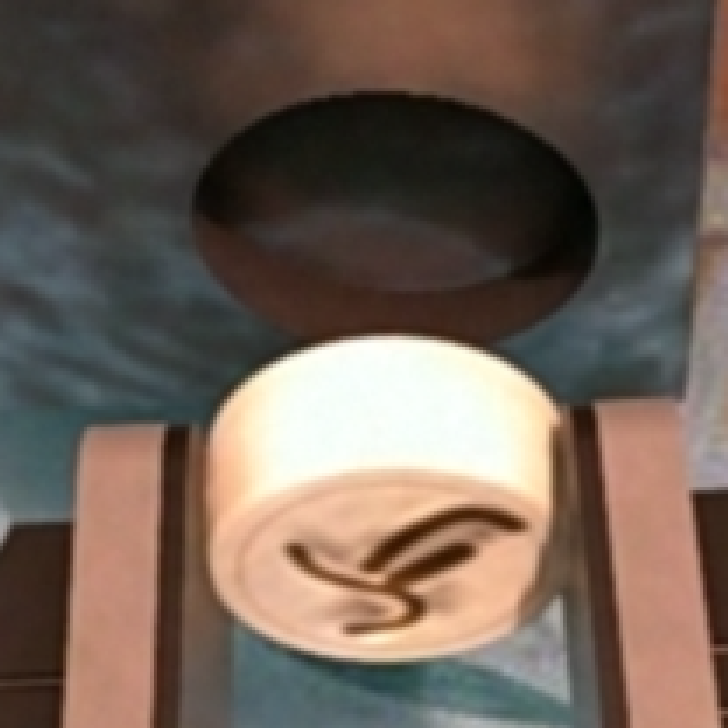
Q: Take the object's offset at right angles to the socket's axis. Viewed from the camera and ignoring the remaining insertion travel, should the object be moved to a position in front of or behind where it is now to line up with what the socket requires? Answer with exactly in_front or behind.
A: in_front

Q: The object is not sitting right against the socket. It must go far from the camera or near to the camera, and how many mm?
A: Near to the camera, by 7.3 mm.

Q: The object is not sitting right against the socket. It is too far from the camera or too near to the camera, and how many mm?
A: Too far from the camera, by 7.3 mm.

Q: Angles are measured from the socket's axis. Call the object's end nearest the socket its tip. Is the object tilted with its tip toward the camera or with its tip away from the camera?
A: It's tilted 5° with its tip away from the camera.

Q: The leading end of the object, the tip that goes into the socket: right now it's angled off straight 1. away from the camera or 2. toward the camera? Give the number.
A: 1

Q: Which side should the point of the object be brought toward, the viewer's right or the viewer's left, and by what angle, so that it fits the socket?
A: The viewer's right, 4°

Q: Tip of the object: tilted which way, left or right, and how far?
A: 4° to the left

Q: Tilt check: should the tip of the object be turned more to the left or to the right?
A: right
